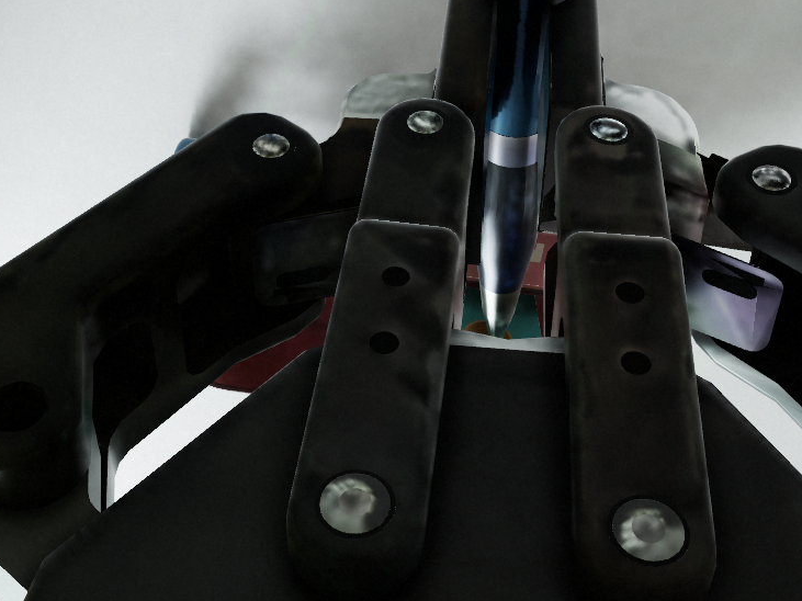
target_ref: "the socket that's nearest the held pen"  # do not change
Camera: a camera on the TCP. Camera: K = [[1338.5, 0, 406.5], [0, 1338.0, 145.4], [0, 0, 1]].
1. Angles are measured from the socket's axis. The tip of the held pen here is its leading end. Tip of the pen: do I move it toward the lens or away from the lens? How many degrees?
Away from the lens, 5°
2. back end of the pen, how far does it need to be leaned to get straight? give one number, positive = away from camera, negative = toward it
-5°
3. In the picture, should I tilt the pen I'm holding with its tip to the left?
Yes
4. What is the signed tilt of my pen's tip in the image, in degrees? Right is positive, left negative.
10°
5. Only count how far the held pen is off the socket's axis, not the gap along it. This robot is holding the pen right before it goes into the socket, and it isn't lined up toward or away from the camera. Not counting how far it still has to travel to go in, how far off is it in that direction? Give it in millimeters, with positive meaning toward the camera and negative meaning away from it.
+5.2 mm
